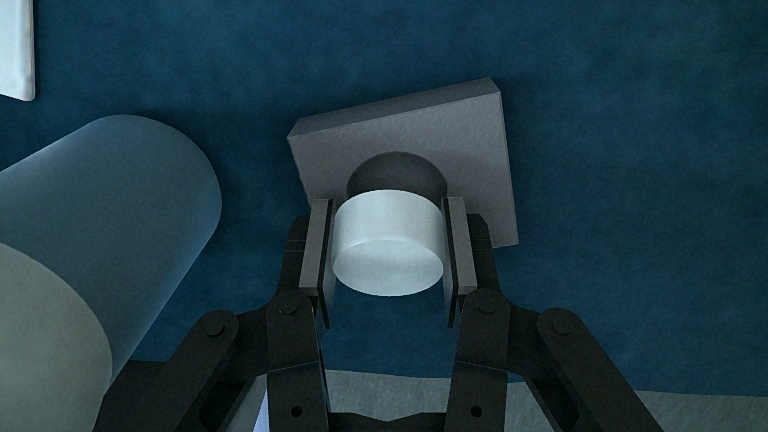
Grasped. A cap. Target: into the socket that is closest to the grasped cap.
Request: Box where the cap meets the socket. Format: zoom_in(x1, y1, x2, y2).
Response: zoom_in(280, 80, 520, 320)
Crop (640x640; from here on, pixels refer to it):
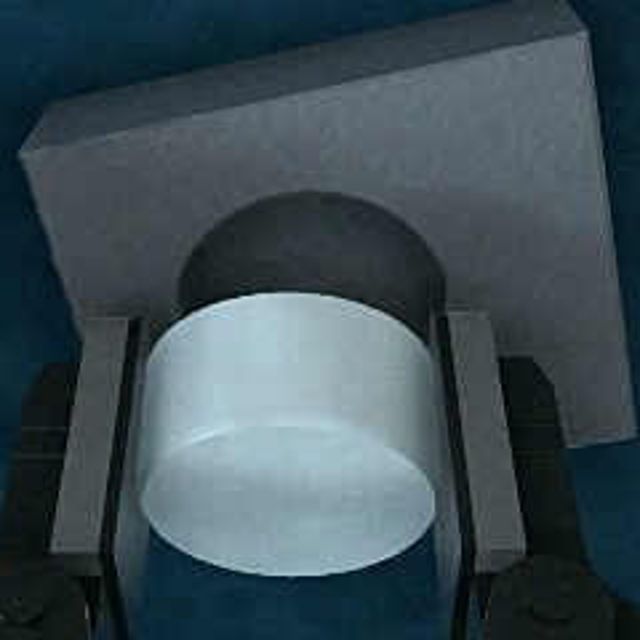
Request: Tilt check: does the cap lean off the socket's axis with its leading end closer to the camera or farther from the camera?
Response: Closer
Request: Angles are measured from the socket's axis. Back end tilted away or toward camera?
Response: away
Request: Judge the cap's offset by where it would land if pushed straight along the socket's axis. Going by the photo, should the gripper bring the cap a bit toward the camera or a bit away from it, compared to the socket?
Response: A bit away from the camera, 0.6 mm.
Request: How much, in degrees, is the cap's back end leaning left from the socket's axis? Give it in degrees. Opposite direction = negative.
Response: -1
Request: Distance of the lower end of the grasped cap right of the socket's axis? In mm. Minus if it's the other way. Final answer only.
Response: -2.4
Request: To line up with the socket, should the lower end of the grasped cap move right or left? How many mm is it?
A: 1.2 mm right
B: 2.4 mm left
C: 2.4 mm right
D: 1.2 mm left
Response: C
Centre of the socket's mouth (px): (311, 323)
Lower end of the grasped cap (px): (290, 385)
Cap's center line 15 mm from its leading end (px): (288, 489)
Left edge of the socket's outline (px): (171, 318)
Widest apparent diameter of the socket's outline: 281 px
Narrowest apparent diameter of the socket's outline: 253 px
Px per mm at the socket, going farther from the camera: 6.6
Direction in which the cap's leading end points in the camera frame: [0.02, -0.80, 0.60]
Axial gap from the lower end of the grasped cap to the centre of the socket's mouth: 19.1 mm
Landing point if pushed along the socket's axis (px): (294, 318)
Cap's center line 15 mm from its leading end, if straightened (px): (287, 447)
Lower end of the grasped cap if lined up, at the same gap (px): (310, 390)
